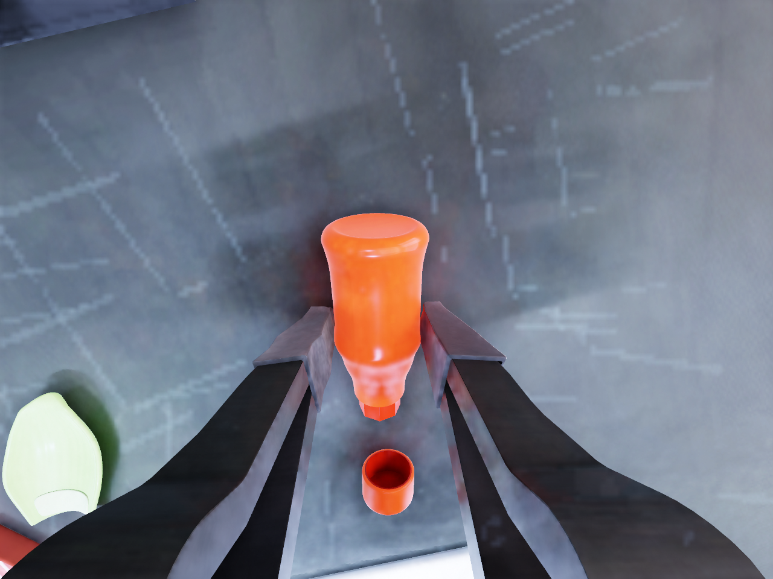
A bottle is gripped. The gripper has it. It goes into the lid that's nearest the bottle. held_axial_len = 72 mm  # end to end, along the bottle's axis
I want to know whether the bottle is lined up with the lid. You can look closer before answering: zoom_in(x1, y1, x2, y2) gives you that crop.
zoom_in(210, 240, 480, 510)
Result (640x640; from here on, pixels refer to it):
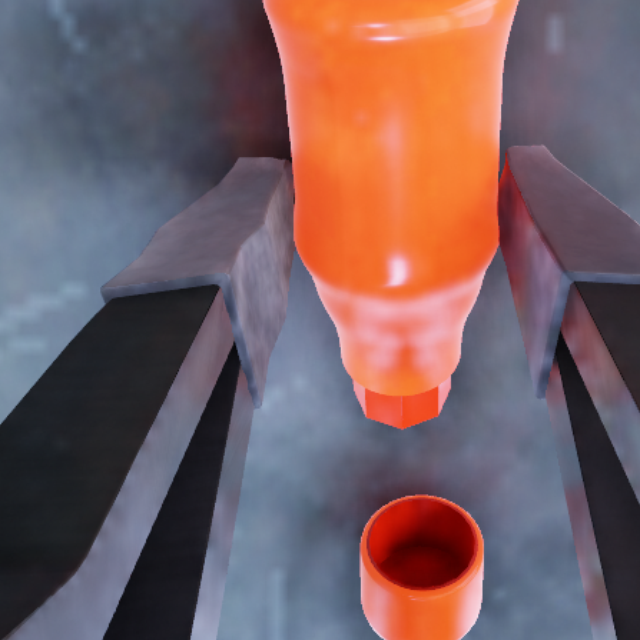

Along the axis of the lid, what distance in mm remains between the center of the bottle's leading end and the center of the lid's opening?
24 mm

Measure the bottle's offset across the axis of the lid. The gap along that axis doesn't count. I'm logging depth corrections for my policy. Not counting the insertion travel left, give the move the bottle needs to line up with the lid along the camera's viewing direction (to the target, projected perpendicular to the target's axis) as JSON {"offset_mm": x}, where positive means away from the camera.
{"offset_mm": -7}

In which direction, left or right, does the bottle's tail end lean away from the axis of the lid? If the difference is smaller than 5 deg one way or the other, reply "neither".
neither

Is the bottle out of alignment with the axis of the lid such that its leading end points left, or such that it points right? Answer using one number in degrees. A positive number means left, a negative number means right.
-1

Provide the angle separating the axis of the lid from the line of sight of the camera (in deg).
44 deg

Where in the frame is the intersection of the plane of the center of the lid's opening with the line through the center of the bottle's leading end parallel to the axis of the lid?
(401, 506)

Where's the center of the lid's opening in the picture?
(422, 540)

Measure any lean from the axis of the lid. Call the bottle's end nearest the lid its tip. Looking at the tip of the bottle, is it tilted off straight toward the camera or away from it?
Away

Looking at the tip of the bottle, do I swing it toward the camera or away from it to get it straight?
Toward

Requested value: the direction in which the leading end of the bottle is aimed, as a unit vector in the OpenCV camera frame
[0.01, 0.88, 0.48]

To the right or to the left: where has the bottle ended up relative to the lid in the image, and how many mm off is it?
To the left, 4 mm

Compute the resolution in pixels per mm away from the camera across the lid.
5.1

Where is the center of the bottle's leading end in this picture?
(402, 388)
